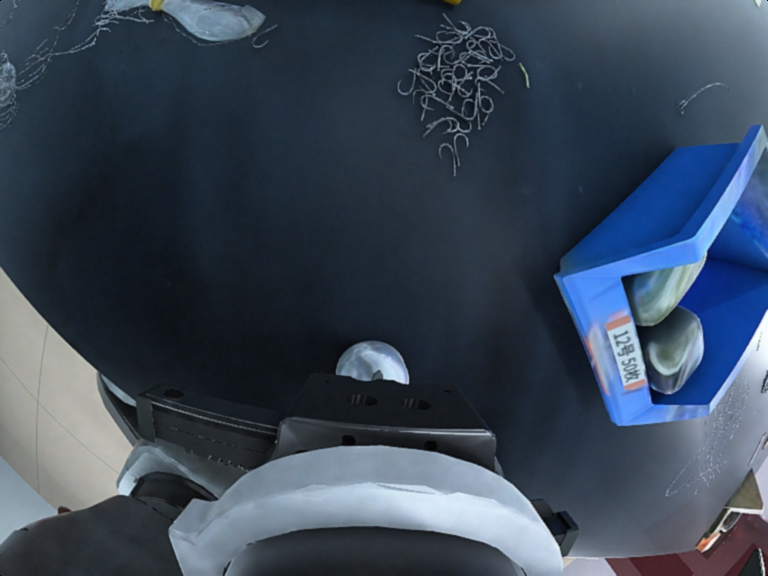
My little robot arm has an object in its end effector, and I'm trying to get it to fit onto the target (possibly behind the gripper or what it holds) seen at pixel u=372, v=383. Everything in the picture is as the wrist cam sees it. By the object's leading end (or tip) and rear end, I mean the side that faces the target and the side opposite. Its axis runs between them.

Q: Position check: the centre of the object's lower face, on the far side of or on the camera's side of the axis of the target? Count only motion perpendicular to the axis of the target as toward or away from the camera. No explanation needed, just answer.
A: camera's side
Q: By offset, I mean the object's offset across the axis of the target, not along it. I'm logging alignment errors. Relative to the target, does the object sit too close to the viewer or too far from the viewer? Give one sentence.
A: It sits too close to the viewer.
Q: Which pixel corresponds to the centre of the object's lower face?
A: (374, 386)
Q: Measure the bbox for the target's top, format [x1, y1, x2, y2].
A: [337, 351, 408, 413]
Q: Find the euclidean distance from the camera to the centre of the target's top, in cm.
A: 16.6 cm
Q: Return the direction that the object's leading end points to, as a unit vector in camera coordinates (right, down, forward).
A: [0.01, -0.21, 0.98]
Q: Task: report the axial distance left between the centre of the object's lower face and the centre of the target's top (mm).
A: 7.6 mm
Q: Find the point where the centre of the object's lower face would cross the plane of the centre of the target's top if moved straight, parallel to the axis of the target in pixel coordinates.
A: (373, 379)
